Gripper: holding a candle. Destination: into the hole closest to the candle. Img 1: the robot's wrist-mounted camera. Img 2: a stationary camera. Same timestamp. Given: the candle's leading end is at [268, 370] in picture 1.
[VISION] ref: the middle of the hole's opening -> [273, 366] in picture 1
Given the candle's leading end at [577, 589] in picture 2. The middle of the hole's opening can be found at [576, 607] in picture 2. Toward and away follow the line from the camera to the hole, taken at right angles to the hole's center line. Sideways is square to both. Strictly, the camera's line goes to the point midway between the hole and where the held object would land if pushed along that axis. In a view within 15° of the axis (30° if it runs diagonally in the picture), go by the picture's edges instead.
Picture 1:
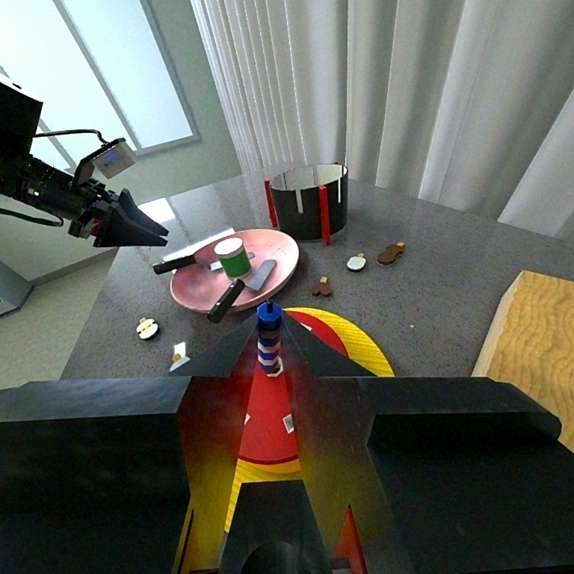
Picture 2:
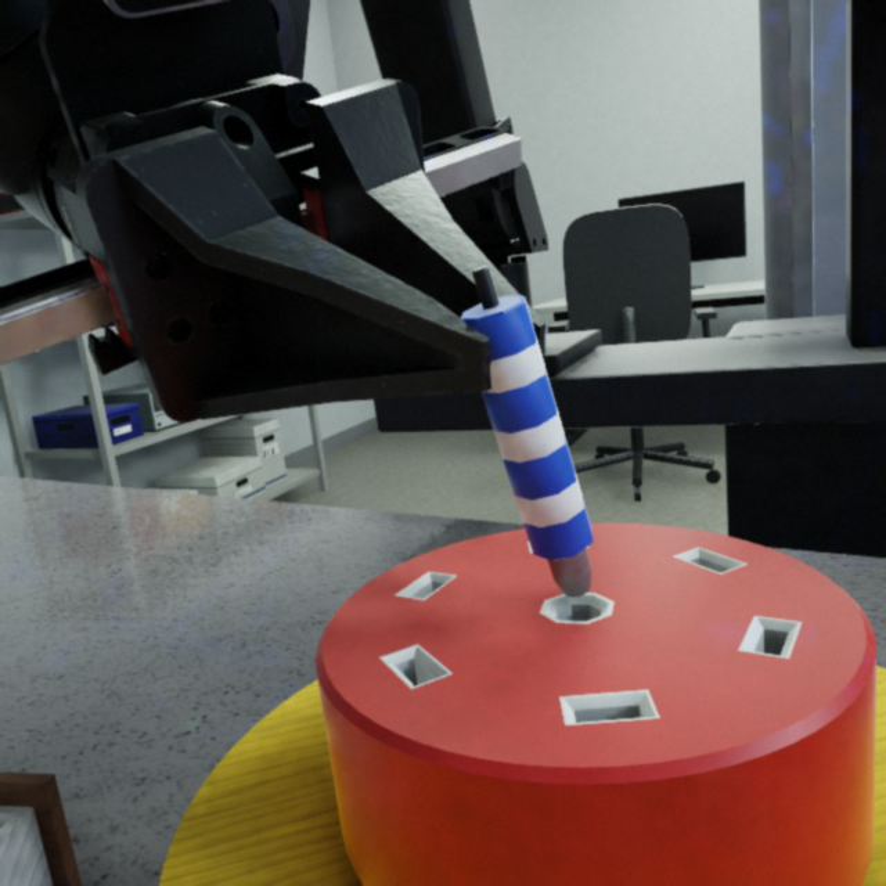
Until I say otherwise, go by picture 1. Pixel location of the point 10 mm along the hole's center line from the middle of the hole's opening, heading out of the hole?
[270, 359]
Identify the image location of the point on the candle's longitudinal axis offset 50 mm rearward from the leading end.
[269, 325]
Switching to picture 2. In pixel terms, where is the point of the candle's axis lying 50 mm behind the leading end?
[508, 363]
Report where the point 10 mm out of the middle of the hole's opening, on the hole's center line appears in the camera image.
[573, 560]
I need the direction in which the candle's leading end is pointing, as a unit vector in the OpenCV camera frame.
[0.31, 0.89, 0.34]
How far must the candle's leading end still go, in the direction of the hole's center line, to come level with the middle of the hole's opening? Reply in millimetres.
1.7 mm
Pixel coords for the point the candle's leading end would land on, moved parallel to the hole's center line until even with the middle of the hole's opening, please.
[578, 597]
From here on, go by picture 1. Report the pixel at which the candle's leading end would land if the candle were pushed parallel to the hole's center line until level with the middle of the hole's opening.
[268, 371]
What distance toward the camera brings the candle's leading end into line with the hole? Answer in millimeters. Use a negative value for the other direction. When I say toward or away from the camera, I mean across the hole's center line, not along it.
-1.4
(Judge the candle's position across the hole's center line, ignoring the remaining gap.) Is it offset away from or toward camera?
Toward
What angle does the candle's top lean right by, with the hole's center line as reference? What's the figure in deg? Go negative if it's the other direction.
+13
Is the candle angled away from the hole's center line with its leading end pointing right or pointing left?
left
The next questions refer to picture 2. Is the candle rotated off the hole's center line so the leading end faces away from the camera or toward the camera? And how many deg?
away, 10°
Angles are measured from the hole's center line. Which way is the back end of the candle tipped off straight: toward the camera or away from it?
The back end is tipped toward the camera.
